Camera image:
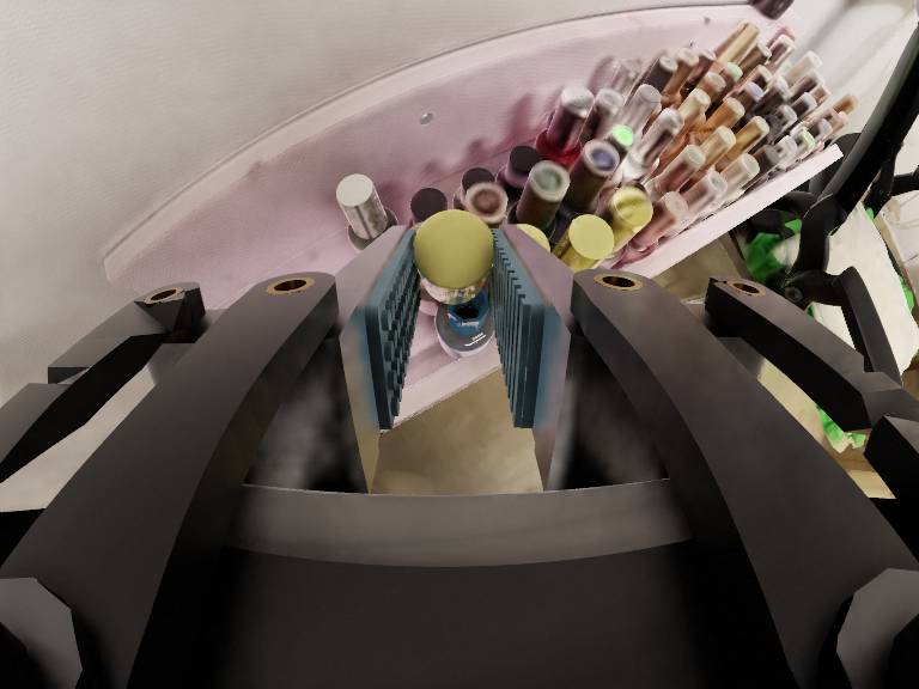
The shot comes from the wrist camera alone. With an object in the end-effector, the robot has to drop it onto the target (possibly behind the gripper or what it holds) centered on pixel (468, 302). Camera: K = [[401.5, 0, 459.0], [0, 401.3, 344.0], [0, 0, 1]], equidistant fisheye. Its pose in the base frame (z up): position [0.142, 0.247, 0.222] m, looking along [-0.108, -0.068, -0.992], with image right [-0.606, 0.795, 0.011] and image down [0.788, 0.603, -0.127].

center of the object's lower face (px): (453, 273)
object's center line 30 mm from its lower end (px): (454, 252)
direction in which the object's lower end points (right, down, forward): [-0.02, 0.00, 1.00]
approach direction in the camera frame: [-0.01, 0.13, 0.99]
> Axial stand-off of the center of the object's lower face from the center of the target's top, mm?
Hard to tell from nearly end-on: probably 16 to 32 mm. A look from the side would settle it.
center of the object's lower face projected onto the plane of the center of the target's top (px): (453, 288)
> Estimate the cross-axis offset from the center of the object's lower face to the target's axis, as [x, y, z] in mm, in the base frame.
[1.0, 7.6, 0.0]
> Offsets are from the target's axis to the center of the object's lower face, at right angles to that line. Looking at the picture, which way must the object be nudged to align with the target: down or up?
Down
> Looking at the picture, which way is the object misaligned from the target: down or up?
Up
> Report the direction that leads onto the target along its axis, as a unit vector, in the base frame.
[0.00, 0.00, -1.00]
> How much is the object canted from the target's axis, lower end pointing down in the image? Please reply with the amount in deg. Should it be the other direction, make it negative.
-7.2
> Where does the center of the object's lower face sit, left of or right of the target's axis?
left
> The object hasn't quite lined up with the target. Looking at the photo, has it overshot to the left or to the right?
It has overshot to the left.
